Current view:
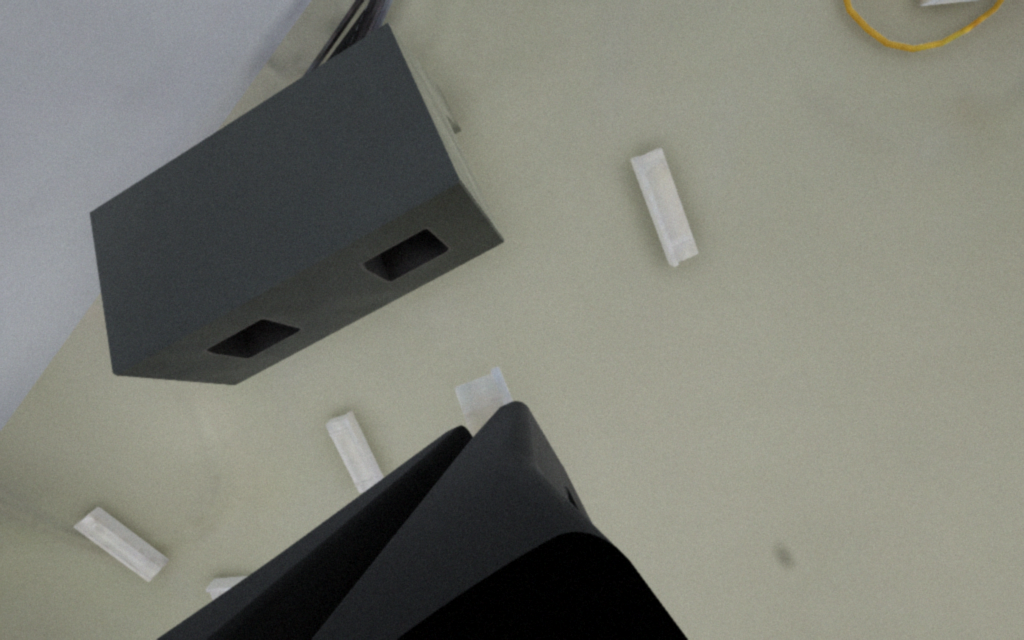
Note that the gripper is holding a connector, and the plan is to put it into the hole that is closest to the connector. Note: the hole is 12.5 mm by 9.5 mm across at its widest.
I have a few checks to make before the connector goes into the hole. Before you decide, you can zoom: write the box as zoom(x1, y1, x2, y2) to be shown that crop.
zoom(310, 160, 590, 440)
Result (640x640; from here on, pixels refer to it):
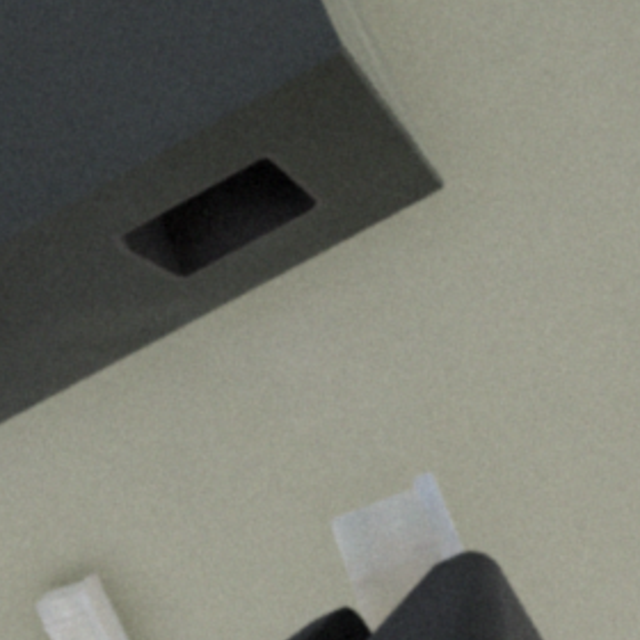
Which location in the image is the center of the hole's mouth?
(221, 222)
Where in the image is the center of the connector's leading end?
(380, 498)
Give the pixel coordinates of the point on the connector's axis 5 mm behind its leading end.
(405, 564)
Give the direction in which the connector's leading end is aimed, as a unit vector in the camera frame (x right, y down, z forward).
[-0.38, -0.87, 0.33]
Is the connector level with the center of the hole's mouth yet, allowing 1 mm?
no
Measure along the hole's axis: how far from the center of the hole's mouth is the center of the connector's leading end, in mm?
23 mm
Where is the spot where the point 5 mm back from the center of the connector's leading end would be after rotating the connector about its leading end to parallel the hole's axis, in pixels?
(406, 563)
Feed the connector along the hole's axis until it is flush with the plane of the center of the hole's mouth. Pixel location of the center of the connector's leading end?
(272, 230)
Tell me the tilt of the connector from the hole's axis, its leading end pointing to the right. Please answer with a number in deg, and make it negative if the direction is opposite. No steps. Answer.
0.9
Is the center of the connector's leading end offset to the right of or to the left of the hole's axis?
right
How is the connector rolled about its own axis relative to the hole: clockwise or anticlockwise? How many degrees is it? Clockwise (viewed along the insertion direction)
18.7° clockwise
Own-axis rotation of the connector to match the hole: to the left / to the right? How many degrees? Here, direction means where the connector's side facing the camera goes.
18.7° left
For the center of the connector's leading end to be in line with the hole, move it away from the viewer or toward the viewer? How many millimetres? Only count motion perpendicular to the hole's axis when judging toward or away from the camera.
4 mm toward
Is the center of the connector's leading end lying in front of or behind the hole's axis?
behind
